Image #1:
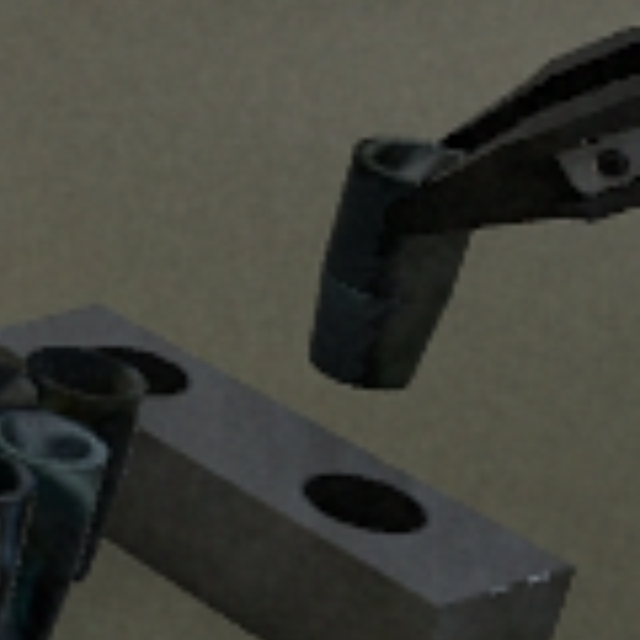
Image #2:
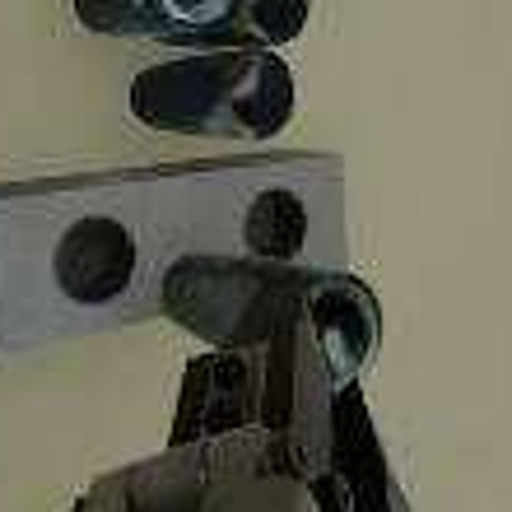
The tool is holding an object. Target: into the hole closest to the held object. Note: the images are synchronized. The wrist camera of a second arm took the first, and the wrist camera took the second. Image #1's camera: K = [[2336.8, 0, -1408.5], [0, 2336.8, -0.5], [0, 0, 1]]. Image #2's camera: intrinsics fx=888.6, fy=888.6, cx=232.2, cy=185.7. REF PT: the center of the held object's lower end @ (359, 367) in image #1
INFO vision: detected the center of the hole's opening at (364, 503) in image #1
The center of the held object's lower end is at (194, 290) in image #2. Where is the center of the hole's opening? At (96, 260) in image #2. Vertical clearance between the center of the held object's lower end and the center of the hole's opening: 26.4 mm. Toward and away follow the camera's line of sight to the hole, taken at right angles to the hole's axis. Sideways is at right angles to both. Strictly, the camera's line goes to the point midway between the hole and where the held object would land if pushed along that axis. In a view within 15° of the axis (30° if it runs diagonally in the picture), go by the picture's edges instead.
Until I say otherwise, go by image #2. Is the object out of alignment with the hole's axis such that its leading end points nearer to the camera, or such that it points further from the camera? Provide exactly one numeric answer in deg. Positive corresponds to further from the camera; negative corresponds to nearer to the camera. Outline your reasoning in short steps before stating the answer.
Leading end at (194, 290)
50 mm back along its center line: (330, 332)
If it were straight, that would be at (333, 332)
The difference has a component of 2.9 px nearer to the camera
At about 3.82 px/mm, that's 2.9 / 3.82 = 0.8 mm
Its tail end leans asin(0.8 / 50) = 1° that way, so its leading end points further from the camera
Answer: 1

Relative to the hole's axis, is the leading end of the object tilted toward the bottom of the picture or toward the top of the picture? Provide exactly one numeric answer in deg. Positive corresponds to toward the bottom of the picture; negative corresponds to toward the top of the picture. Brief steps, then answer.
Leading end at (194, 290)
50 mm back along its center line: (330, 332)
If it were straight, that would be at (333, 332)
The difference has a component of 1.3 px toward the bottom of the picture
At about 5.21 px/mm, that's 1.3 / 5.21 = 0.2 mm
Its tail end leans asin(0.2 / 50) = 0° that way
Answer: 0

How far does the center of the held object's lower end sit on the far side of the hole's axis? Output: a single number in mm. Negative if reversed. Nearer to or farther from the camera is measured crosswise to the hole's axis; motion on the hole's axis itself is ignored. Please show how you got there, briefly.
Image #2: leading end at (194, 290), hole at (96, 260)
Image #1: leading end at (359, 367), hole at (364, 503)
Let g be the gap along the axis, d the offset away from image #2's camera, and s the offset downward in image #2
s ≈ 0.2 mm
In image #2 it looks 24.4 mm out along the axis: 0.46 g + 0.89 d = 24.4
In image #1 it looks 28.7 mm out along the axis: 0.87 g + 0.42 d + 0.28 s = 28.7
Solving: g = 26.2 mm, d = 13.9 mm
Answer: 13.9

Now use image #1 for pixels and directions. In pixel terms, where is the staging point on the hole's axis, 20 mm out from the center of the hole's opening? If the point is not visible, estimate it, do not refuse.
(386, 427)

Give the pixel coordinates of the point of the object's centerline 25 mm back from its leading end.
(388, 270)

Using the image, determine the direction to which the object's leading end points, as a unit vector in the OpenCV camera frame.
[0.06, 0.91, 0.41]

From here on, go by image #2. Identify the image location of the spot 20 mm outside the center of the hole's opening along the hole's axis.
(134, 271)

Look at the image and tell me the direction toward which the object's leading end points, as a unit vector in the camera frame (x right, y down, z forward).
[-0.56, -0.06, 0.83]

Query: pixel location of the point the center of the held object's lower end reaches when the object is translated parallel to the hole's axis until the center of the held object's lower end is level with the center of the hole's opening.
(141, 274)

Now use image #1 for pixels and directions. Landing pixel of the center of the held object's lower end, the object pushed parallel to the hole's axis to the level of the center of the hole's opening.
(331, 466)
